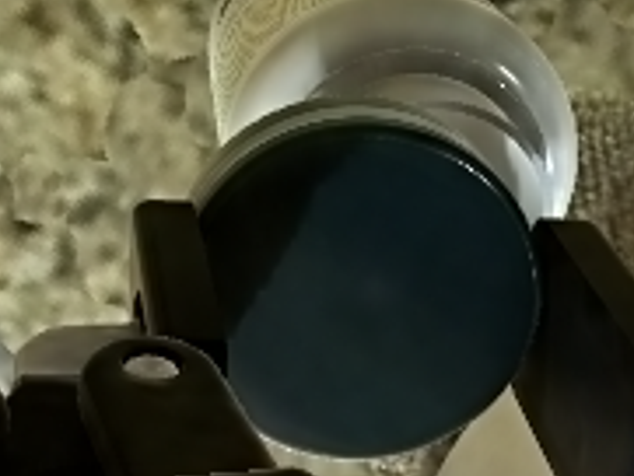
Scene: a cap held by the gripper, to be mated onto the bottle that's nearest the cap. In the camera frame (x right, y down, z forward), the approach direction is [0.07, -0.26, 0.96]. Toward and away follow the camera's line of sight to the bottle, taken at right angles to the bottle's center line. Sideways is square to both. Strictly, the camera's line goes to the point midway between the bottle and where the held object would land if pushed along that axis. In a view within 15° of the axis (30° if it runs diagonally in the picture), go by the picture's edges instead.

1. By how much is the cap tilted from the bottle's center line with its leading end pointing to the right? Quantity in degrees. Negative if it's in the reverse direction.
-1
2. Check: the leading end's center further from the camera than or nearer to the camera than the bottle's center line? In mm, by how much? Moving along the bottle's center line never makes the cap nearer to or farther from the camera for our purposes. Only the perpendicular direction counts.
6.7 mm nearer
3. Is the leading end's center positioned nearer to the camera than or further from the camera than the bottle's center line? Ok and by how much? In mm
6.7 mm nearer
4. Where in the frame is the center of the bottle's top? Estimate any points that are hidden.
(429, 217)
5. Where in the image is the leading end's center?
(342, 257)
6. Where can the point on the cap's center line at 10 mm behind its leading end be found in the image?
(355, 290)
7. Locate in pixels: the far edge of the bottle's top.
(473, 321)
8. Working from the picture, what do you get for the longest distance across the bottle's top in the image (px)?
250
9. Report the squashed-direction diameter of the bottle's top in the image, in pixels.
227
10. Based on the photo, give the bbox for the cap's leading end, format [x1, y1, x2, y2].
[172, 94, 516, 411]
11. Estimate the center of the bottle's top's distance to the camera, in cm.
19.6 cm
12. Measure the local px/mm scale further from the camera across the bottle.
7.2
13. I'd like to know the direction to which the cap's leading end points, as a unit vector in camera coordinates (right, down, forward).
[0.05, -0.27, 0.96]
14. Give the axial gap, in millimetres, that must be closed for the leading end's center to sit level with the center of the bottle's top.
18.4 mm
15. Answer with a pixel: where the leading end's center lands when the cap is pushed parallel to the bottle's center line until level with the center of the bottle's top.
(325, 206)
